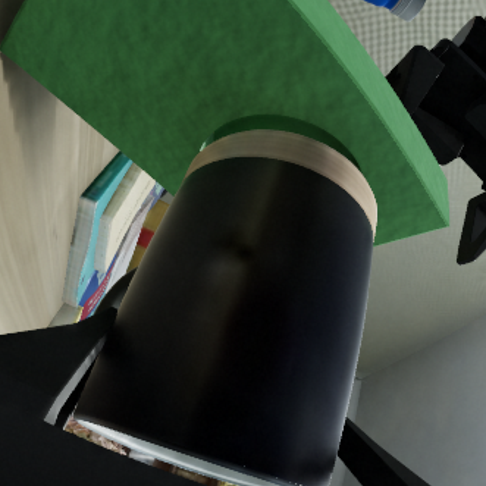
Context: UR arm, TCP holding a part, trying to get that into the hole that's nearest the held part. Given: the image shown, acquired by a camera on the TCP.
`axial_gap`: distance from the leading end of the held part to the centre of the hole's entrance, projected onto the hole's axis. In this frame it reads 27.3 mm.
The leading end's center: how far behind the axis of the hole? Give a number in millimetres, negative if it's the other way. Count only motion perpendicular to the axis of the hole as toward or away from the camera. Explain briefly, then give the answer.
Leading end at [280, 201], hole at [278, 184]
Gap along the axis ≈ 27.3 mm
Pushed straight in, it lands at [293, 158]
Its miss has a component of 29.8 px toward the viewer
Scale that way ≈ 1.57 px/mm
Offset = 29.8 / 1.57 = 19.0 mm
Answer: -19.0

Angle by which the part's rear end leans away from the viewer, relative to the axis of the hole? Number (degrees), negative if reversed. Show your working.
If it were straight, the part would be seen about 48° from end-on
It's seen about 50° from end-on
Its rear end leans 50 - 48 = 2° away from the viewer, so its leading end points toward the viewer
Answer: +2
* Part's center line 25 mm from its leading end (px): [265, 251]
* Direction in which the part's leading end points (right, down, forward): [0.30, -0.83, 0.47]
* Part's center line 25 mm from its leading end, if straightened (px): [265, 249]
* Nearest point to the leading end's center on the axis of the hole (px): [264, 227]
